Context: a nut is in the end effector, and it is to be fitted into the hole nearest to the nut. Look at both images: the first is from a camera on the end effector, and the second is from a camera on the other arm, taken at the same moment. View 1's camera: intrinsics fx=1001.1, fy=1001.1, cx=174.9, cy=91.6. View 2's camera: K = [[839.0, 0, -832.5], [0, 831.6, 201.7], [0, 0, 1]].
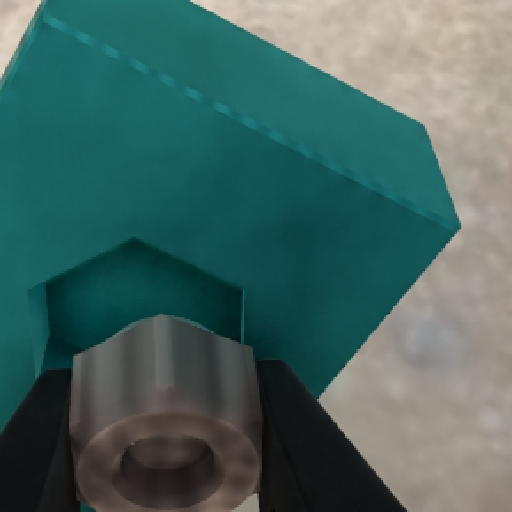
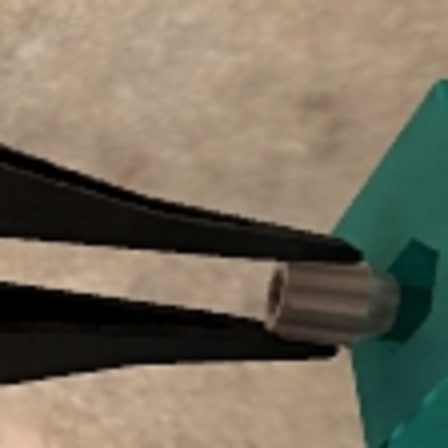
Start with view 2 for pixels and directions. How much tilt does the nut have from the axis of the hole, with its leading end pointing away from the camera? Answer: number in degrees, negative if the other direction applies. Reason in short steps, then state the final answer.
If it were straight, the nut would be seen about 74° from end-on
It's seen about 80° from end-on
Its back end leans 80 - 74 = 6° further from the camera, so its leading end points nearer to the camera
Answer: -6

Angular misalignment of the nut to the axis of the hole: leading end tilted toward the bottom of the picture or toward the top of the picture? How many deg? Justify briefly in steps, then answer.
Leading end at (388, 305)
10 mm back along its center line: (314, 297)
If it were straight, that would be at (316, 294)
The difference has a component of 3.2 px toward the bottom of the picture
At about 4.34 px/mm, that's 3.2 / 4.34 = 0.7 mm
Its back end leans asin(0.7 / 10) = 4° that way, so its leading end points toward the top of the picture
Answer: Up, 4 degrees

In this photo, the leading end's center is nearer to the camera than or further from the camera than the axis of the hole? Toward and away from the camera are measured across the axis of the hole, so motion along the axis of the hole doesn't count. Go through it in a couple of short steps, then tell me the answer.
View 2: leading end at (388, 305), hole at (402, 296)
View 1: leading end at (163, 358), hole at (137, 339)
Let g be the gap along the axis, d the offset away from view 2's camera, and s the offset downward in view 2
s ≈ 2.5 mm
In view 2 it looks 1.4 mm out along the axis: 0.96 g + 0.27 d = 1.4
In view 1 it looks 1.7 mm out along the axis: 0.66 g + 0.72 d - 0.24 s = 1.7
Solving: g = 0.8 mm, d = 2.5 mm
Answer: Further

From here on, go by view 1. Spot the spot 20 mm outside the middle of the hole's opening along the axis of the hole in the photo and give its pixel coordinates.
(120, 480)

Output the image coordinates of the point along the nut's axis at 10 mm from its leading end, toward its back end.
(166, 428)

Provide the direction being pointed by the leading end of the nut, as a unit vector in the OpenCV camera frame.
[-0.04, -0.52, 0.86]

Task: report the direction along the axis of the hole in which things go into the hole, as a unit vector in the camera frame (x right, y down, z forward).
[0.05, -0.45, 0.89]

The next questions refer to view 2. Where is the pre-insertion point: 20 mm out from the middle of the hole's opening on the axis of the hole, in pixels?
(260, 274)

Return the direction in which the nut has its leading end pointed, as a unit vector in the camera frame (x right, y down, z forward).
[0.69, 0.12, -0.71]

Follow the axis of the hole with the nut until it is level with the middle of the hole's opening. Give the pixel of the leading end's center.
(394, 306)

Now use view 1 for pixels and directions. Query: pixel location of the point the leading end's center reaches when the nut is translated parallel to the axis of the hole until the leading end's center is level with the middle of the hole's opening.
(163, 353)

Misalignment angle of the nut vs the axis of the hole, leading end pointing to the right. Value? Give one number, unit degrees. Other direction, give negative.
-6

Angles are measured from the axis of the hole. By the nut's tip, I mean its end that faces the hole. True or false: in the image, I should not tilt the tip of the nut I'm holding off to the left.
True

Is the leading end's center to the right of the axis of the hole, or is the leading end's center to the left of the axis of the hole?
Right

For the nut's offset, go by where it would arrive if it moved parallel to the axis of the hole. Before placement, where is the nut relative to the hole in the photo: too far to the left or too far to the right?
It's too far to the right.
